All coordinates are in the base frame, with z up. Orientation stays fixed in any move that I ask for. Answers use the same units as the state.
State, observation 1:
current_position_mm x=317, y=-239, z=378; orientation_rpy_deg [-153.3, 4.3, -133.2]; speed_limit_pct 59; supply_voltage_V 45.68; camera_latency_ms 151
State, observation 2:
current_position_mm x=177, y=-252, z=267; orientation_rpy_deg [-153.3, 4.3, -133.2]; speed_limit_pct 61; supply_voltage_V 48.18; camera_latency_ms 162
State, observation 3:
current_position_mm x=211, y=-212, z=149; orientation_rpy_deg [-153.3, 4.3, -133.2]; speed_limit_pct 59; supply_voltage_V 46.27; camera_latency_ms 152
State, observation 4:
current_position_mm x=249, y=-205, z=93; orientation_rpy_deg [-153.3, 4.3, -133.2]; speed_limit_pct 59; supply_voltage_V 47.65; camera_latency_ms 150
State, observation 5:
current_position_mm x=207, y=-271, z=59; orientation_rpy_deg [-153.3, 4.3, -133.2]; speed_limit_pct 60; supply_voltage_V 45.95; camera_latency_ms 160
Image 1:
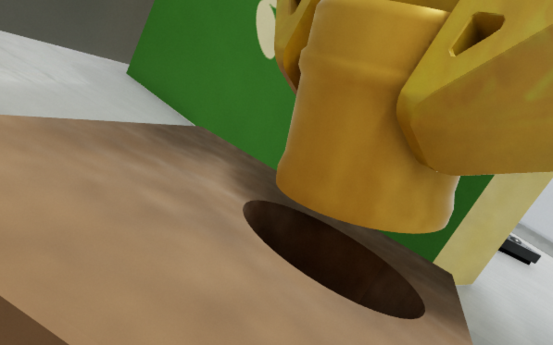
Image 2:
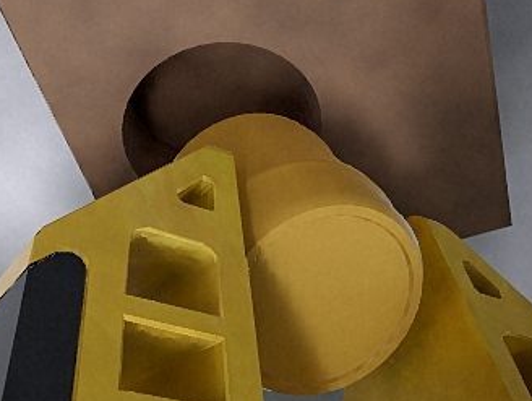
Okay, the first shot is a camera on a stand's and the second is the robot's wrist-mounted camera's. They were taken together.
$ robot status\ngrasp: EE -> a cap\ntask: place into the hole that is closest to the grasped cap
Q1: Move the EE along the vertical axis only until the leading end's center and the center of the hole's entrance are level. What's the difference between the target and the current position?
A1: x=0, y=0, z=-10

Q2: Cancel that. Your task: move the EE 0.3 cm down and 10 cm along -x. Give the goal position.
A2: x=107, y=-271, z=56

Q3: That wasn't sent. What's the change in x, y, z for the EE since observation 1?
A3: x=-110, y=-32, z=-319
